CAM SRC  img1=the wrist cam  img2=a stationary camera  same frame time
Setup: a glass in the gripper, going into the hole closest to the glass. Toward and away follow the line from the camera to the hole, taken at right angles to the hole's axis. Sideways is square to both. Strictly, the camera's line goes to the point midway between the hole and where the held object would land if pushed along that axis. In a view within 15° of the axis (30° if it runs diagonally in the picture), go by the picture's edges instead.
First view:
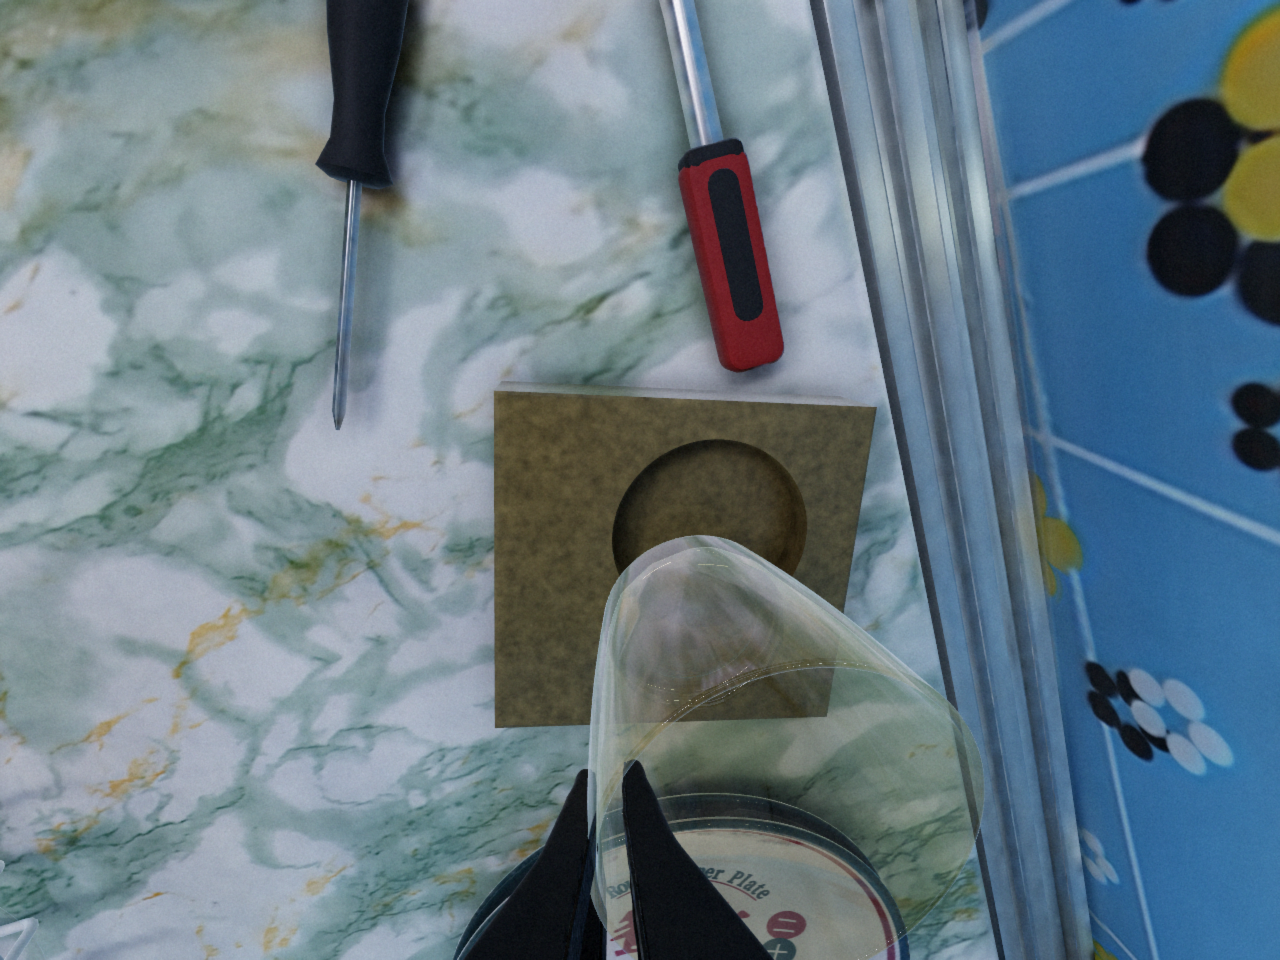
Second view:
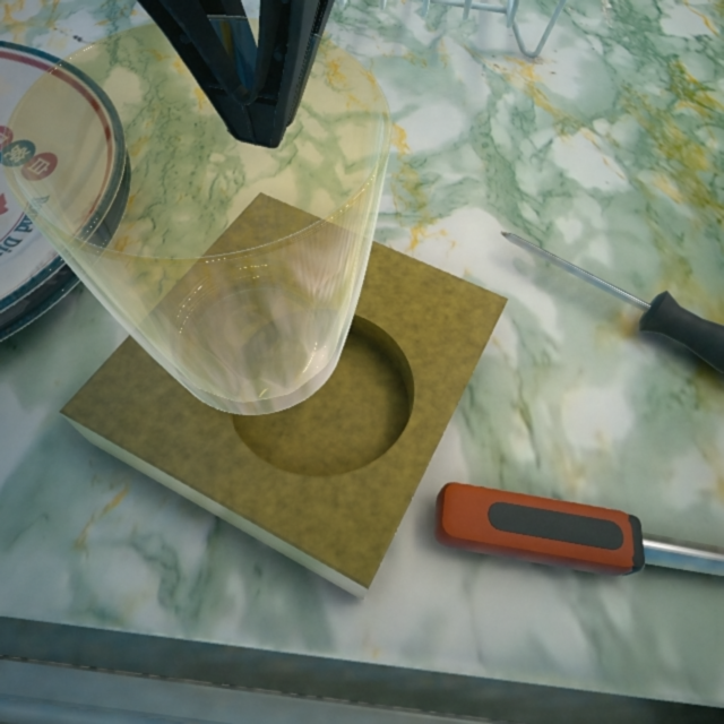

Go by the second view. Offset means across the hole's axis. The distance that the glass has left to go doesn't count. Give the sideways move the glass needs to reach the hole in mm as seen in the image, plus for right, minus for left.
+20.0 mm
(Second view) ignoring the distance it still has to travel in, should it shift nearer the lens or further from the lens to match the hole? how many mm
nearer the lens, 21.1 mm
